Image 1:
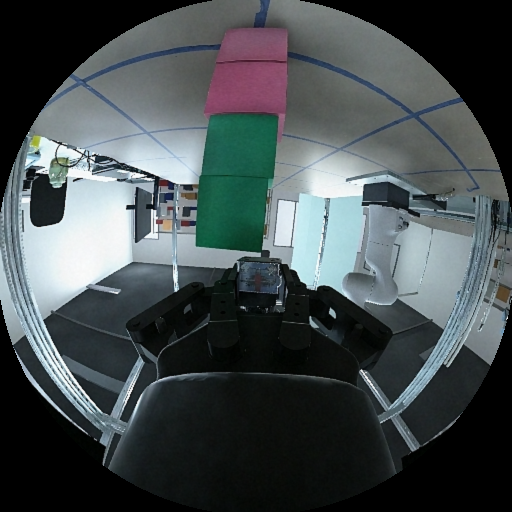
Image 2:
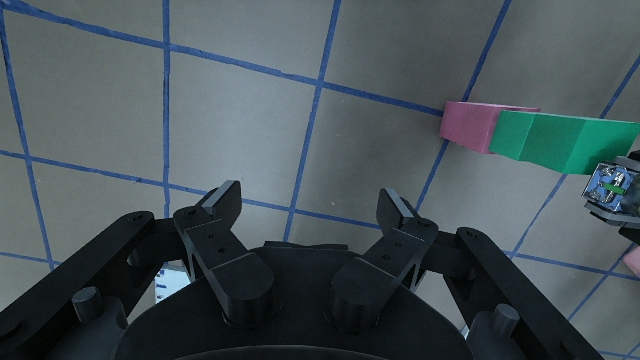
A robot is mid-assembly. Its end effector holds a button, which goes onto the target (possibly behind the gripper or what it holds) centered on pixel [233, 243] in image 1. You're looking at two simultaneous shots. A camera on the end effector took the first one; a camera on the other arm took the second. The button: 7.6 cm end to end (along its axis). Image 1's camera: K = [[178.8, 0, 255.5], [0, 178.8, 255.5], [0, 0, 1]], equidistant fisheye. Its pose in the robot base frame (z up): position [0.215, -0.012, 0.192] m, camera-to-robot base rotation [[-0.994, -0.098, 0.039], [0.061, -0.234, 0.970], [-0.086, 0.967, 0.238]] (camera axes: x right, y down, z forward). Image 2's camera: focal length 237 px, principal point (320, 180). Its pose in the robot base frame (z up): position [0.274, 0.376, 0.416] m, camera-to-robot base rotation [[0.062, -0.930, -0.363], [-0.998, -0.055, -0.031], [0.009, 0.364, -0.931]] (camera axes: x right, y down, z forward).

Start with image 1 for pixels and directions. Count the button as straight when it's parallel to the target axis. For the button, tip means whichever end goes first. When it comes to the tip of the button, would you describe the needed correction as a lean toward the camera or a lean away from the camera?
Toward

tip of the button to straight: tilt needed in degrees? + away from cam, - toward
-7°

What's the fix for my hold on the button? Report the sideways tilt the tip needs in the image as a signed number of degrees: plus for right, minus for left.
3°

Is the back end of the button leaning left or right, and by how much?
Right, 3°

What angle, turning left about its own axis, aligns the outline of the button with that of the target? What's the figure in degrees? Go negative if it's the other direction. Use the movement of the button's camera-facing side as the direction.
-6

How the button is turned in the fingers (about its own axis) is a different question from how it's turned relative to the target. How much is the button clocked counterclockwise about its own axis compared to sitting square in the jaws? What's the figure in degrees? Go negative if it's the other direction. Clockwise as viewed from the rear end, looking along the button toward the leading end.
7
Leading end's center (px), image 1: (260, 259)
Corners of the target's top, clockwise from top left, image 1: (194, 246), (214, 237), (263, 241), (261, 253)
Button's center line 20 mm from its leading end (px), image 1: (259, 282)
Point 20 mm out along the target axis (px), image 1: (232, 267)
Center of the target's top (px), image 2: (601, 149)
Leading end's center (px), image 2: (602, 178)
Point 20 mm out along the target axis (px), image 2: (630, 155)
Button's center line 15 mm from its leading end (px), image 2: (624, 186)
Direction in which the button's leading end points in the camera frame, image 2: [-0.12, -0.42, 0.90]
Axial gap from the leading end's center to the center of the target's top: 11 mm
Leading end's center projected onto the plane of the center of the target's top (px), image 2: (589, 174)
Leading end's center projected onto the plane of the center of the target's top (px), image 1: (261, 246)

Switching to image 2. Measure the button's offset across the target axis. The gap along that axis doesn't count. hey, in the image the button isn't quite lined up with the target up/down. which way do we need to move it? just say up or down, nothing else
up
